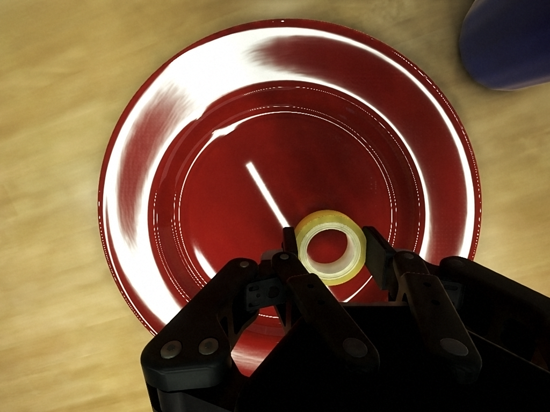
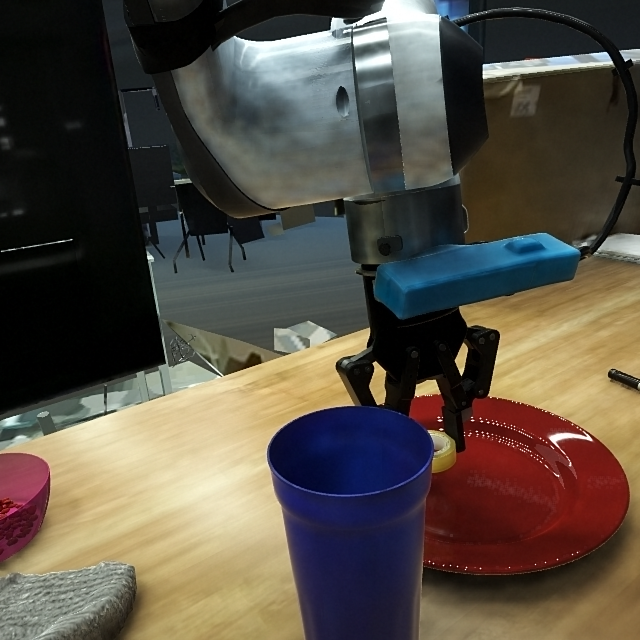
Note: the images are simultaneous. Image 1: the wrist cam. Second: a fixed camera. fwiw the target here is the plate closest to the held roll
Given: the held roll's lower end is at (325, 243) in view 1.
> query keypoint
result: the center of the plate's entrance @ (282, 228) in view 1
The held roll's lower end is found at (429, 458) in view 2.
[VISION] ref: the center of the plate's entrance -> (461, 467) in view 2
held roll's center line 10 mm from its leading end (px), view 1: (328, 248)
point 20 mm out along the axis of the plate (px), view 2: (461, 447)
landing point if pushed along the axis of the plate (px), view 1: (322, 236)
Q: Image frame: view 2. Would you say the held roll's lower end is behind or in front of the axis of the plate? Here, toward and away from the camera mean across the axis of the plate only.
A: in front
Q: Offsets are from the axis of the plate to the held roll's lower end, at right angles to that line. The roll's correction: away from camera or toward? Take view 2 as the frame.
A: Away from the camera.
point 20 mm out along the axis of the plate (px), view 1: (282, 237)
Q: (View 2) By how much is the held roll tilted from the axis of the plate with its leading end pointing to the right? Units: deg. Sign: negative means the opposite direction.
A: 3
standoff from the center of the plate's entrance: 13.5 mm
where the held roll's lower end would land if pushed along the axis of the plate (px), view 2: (429, 471)
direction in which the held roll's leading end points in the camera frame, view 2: [0.13, 0.94, 0.32]
